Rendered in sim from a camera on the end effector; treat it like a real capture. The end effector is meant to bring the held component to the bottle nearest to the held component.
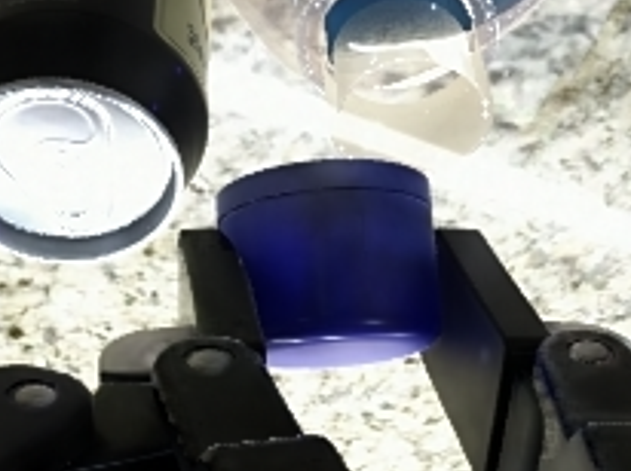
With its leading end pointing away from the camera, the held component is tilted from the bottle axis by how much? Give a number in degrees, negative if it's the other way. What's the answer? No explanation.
-29
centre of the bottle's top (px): (411, 118)
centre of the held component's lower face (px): (322, 192)
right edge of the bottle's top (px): (495, 108)
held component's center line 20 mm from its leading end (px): (333, 330)
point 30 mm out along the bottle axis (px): (435, 267)
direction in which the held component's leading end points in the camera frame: [-0.05, -0.97, 0.25]
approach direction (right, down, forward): [0.02, -0.73, 0.68]
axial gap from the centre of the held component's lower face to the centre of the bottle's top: 13.6 mm
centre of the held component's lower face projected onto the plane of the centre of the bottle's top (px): (317, 128)
